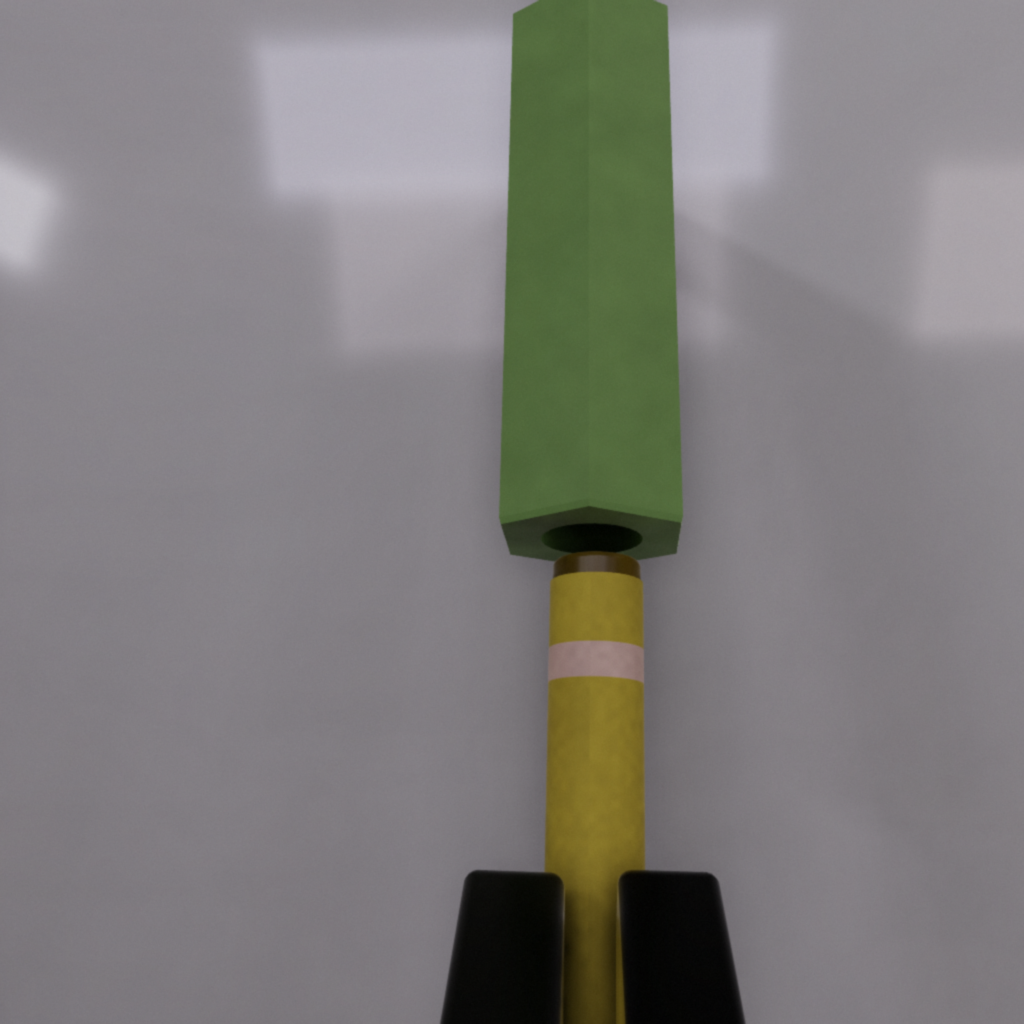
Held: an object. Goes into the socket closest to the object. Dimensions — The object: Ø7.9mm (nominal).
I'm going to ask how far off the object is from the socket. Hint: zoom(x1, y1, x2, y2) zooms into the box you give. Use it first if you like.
zoom(370, 340, 1000, 970)
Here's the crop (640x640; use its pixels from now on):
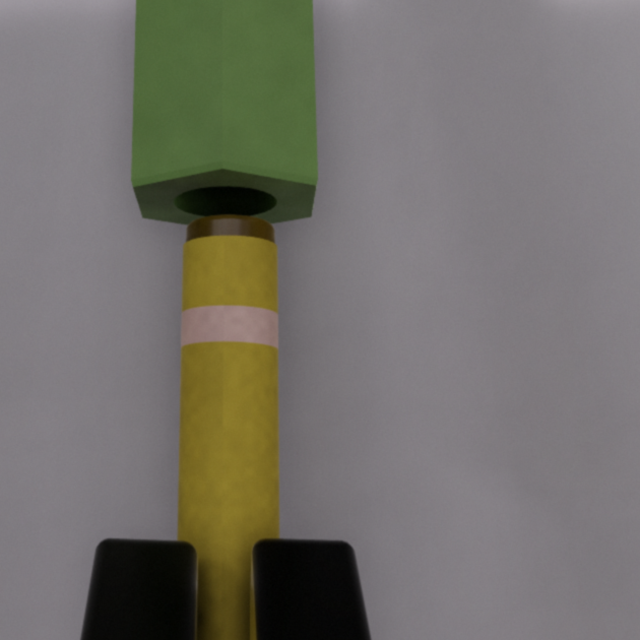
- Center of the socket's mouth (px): (225, 202)
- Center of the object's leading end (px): (230, 224)
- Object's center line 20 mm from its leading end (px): (228, 470)
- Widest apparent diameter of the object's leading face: 89 px
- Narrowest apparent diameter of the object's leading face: 23 px
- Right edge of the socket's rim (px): (277, 202)
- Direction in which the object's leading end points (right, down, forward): [0.03, -0.95, 0.31]
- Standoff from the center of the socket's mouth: 3 mm
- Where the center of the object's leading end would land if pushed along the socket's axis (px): (230, 194)
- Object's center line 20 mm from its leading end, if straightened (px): (231, 469)
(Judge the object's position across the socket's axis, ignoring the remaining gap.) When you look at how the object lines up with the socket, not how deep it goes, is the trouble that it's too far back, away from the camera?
No
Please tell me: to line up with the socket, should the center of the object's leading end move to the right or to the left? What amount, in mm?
0 mm
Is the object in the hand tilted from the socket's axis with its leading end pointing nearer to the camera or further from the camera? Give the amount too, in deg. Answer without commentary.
1.4° nearer
